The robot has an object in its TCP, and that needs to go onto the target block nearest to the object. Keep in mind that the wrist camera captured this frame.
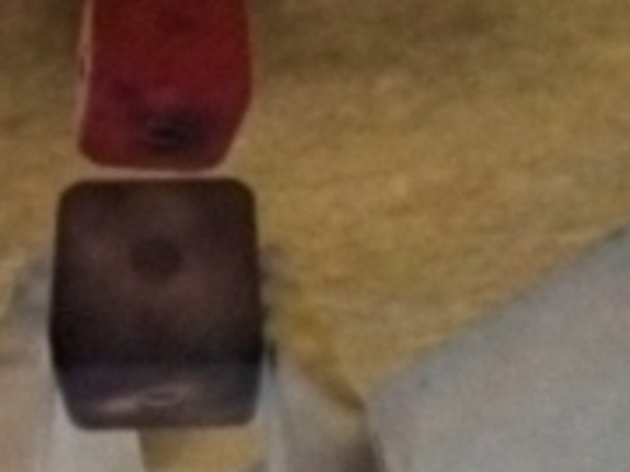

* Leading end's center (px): (159,222)
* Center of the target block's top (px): (161,135)
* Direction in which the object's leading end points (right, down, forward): [-0.02, -0.81, 0.58]
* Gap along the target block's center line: 21.4 mm
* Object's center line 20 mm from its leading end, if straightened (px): (161,318)
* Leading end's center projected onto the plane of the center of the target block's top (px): (157,130)
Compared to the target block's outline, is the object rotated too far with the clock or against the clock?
against
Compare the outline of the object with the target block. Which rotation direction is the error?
Counterclockwise
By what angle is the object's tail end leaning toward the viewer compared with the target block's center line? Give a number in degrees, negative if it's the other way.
3
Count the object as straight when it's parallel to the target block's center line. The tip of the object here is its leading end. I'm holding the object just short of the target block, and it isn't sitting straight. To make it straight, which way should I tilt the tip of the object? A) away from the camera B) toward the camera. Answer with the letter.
B
